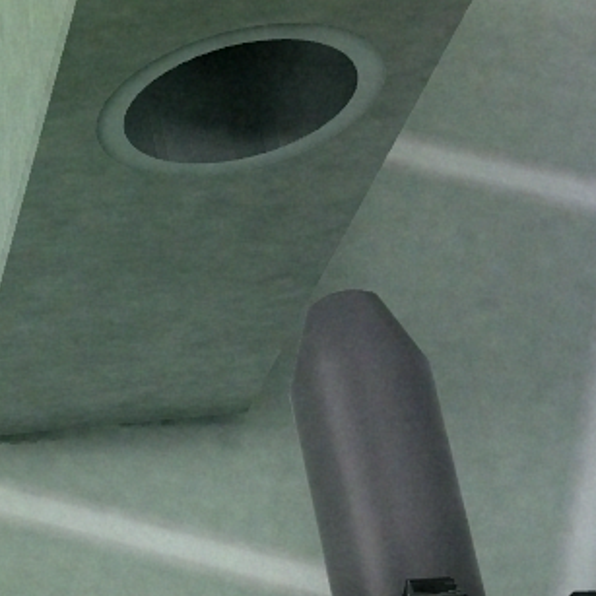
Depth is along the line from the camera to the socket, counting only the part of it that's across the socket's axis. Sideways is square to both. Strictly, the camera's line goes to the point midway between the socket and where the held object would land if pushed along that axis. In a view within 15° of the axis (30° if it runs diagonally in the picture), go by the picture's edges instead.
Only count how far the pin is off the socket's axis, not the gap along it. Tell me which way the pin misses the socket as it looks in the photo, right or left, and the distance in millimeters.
Right, 3.2 millimeters
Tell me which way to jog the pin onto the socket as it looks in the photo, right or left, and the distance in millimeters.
Left, 3.2 millimeters
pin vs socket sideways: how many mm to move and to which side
3.2 mm, left
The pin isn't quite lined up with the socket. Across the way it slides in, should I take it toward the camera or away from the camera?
toward
